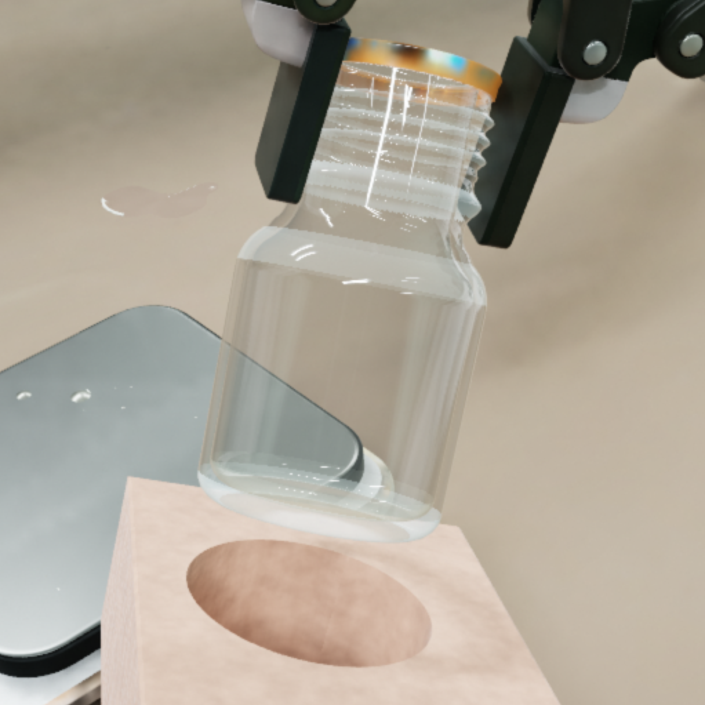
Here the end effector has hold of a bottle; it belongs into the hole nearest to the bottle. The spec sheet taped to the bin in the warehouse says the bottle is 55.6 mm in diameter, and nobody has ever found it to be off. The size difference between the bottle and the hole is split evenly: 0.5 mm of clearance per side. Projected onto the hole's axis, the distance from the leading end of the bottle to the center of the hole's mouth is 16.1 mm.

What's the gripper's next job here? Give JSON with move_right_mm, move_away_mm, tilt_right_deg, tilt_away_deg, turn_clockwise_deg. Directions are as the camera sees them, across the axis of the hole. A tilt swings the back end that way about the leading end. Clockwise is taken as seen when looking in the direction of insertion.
{"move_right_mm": 3.7, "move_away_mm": -8.3, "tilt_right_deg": 3, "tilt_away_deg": -14, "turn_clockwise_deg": 0}
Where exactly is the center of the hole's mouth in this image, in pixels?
(309, 598)
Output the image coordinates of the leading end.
(314, 516)
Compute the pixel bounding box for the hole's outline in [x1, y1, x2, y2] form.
[186, 539, 432, 667]
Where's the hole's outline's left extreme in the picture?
(188, 566)
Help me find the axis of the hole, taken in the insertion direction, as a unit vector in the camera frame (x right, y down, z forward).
[-0.21, 0.89, 0.41]
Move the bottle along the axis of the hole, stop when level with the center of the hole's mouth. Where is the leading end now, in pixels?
(298, 578)
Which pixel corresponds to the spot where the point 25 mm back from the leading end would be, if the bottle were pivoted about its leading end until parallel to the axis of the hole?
(340, 414)
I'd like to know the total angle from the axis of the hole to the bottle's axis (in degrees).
14 degrees
